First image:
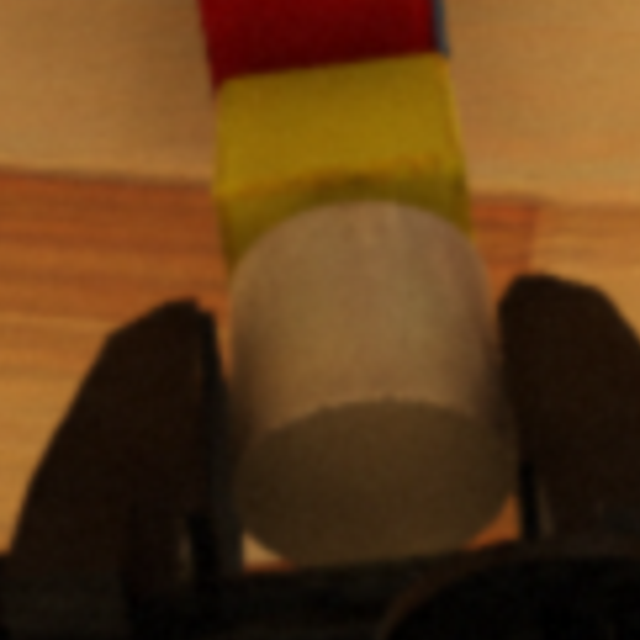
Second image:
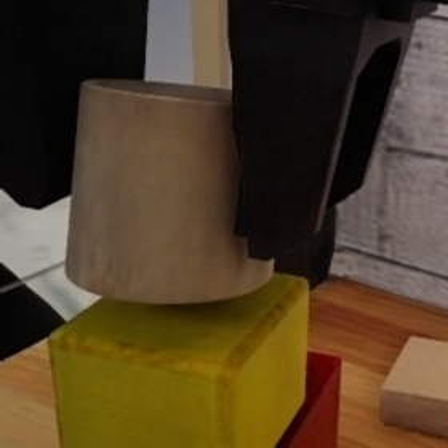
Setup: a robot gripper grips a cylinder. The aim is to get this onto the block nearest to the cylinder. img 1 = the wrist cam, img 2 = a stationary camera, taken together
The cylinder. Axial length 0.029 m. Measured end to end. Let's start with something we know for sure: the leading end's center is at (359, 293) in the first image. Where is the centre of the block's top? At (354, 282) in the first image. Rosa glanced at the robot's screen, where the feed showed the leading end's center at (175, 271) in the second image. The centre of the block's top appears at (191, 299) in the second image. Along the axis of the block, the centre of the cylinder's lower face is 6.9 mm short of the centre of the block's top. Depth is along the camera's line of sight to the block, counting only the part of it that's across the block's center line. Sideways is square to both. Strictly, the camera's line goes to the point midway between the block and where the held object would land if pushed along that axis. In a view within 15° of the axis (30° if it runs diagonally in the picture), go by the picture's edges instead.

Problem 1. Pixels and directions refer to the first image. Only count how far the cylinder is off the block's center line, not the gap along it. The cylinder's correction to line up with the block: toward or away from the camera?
Away
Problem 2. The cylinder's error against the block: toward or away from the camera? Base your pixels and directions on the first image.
Toward
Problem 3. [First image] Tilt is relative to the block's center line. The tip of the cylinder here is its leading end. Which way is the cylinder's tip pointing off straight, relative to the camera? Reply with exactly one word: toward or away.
toward
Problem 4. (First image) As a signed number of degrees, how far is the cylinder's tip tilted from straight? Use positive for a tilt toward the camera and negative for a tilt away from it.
+13°
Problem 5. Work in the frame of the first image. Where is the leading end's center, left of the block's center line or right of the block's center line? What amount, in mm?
Right, 0.5 mm
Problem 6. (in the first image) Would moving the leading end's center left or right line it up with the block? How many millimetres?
Left, 0.5 mm
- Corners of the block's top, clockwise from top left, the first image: (211, 192), (463, 156), (489, 365), (251, 398)
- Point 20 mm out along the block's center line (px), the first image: (361, 380)
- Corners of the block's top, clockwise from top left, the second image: (41, 335), (164, 247), (309, 272), (226, 369)
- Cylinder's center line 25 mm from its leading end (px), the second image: (192, 116)
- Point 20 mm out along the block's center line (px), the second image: (185, 189)
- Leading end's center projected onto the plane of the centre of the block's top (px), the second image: (177, 308)
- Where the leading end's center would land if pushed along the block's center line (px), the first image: (357, 261)
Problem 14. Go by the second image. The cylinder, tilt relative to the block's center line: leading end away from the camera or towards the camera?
Towards
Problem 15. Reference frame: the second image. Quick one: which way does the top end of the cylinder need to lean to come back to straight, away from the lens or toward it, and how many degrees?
Toward the lens, 10°
